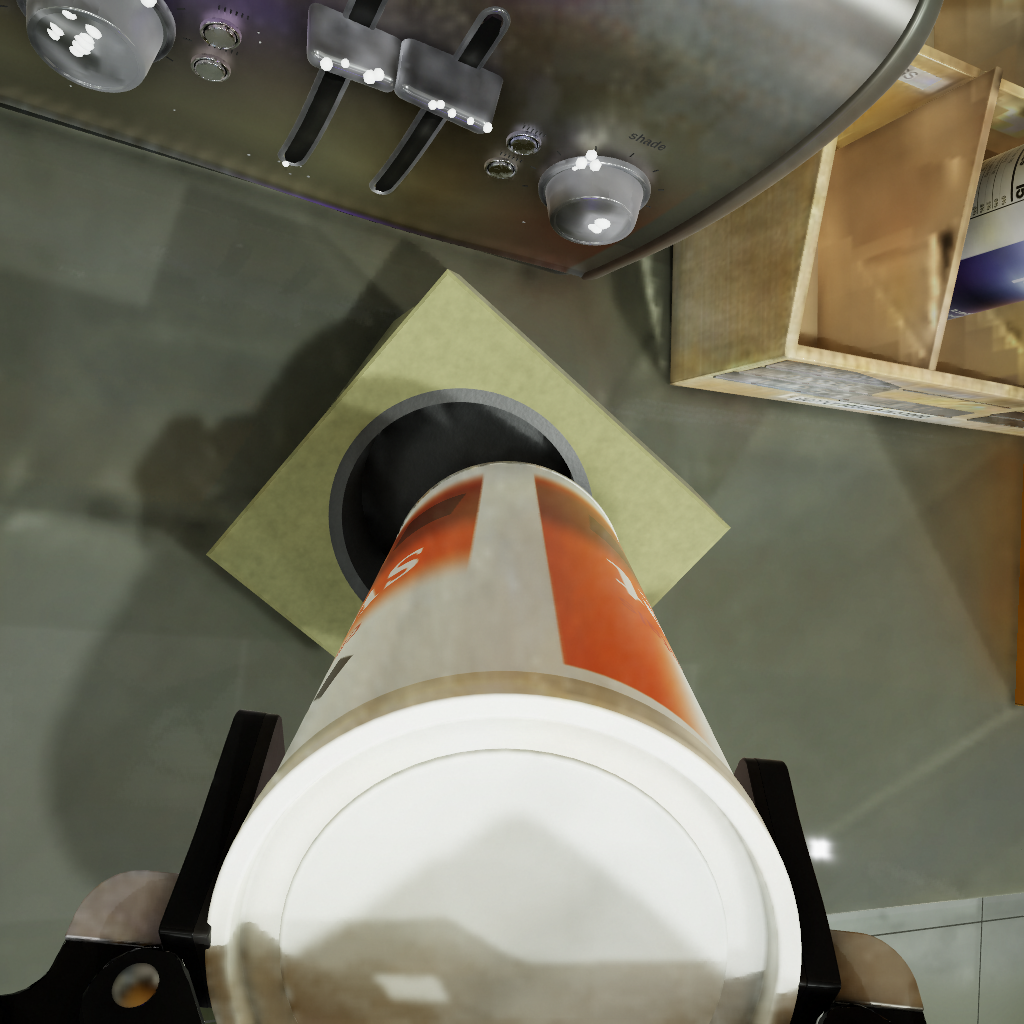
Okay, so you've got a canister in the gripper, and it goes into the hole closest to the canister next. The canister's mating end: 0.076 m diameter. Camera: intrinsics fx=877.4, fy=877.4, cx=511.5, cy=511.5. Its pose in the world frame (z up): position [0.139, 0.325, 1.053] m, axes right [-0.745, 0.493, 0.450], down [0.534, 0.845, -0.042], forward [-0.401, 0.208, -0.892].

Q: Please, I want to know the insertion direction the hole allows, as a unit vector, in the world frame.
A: [-0.51, 0.00, -0.86]

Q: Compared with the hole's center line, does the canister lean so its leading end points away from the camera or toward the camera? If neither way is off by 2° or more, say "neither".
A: neither

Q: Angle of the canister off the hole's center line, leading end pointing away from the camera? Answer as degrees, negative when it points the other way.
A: +1

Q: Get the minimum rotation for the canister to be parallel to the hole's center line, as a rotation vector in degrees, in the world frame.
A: [-1, 1, 1]

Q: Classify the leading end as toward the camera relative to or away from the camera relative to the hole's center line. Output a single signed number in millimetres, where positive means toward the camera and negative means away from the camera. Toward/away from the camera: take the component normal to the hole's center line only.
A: -15.9

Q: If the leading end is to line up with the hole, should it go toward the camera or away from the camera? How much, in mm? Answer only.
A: Toward, 15.9 mm

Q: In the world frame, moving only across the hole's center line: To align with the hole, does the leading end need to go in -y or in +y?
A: -y

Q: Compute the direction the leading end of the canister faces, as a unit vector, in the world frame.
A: [-0.50, 0.02, -0.86]
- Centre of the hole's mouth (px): [461, 521]
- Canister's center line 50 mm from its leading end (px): [506, 628]
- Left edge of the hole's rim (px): [341, 510]
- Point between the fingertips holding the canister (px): [511, 721]
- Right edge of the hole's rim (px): [580, 533]

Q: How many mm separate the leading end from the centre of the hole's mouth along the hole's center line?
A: Hard to tell when looking along the axis: about 0 to 19 mm. A side view would help.
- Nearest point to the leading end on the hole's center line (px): [461, 524]
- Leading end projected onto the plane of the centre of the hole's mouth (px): [507, 572]
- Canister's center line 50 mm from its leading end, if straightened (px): [506, 632]
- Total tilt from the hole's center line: 1°
